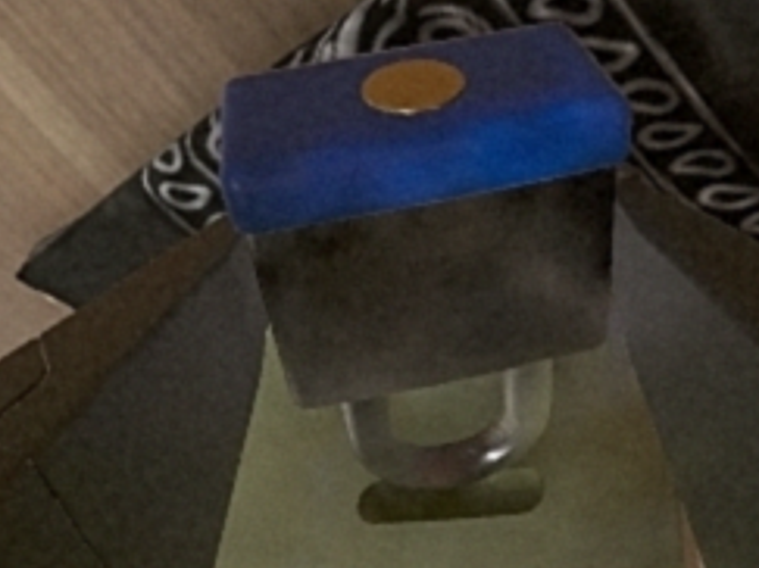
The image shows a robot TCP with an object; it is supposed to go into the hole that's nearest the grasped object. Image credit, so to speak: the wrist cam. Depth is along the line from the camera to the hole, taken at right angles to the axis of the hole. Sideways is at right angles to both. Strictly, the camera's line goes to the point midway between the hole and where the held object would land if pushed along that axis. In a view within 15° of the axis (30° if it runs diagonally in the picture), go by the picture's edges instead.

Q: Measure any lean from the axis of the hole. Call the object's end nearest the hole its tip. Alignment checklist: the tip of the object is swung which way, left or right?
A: left

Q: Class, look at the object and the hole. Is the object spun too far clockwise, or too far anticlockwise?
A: anticlockwise

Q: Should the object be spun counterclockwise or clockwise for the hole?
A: Clockwise

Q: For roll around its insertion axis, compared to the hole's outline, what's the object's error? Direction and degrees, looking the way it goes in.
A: Counterclockwise 18°

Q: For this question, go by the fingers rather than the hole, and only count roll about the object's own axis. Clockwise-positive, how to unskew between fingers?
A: +10°

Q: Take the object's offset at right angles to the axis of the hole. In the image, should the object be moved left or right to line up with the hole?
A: Left

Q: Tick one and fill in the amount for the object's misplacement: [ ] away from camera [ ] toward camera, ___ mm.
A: Toward camera, 1.4 mm
